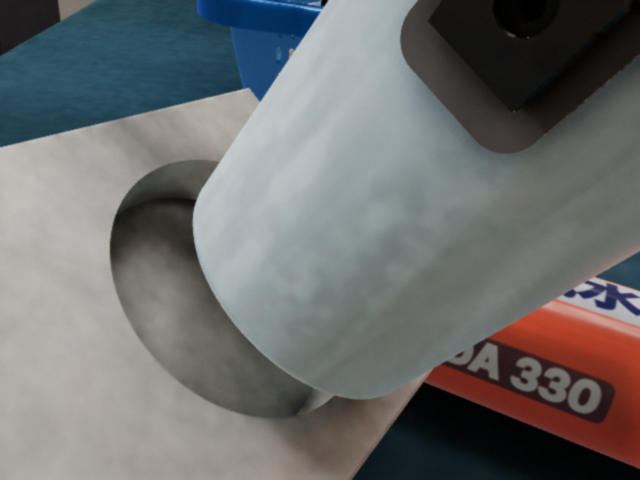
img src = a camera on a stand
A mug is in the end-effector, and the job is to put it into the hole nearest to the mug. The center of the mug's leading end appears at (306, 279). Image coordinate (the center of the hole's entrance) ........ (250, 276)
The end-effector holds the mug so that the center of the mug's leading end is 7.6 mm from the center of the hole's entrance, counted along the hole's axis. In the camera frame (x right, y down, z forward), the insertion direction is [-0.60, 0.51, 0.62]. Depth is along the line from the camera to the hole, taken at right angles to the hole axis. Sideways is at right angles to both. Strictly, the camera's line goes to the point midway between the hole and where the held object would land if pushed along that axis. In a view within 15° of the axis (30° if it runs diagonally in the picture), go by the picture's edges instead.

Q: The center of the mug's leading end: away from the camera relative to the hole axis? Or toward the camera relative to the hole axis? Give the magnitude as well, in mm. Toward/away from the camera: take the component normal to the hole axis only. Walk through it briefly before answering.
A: Leading end at (306, 279), hole at (250, 276)
Gap along the axis ≈ 7.6 mm
Pushed straight in, it lands at (287, 294)
Its miss has a component of 16.9 px away from the camera
Scale that way ≈ 3.02 px/mm
Offset = 16.9 / 3.02 = 5.6 mm
Final answer: 5.6 mm away
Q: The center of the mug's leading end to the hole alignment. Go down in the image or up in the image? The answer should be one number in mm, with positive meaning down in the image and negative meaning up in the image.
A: -8.8
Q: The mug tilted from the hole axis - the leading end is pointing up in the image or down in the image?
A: Down
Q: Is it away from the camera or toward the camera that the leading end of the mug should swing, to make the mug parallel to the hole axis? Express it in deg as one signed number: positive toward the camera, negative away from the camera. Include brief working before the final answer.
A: If it were straight, the mug would be seen about 48° from end-on
It's seen about 58° from end-on
Its back end leans 58 - 48 = 10° away from the camera, so its leading end points toward the camera
Final answer: -10
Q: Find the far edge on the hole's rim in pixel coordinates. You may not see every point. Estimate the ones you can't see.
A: (319, 223)
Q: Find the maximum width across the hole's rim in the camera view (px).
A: 290
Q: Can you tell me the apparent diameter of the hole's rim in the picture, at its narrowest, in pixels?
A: 212
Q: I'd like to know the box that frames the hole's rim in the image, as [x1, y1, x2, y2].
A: [110, 159, 360, 418]
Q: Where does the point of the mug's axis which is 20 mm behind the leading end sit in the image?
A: (363, 226)
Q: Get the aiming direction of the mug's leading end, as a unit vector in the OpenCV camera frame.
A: [-0.63, 0.61, 0.48]
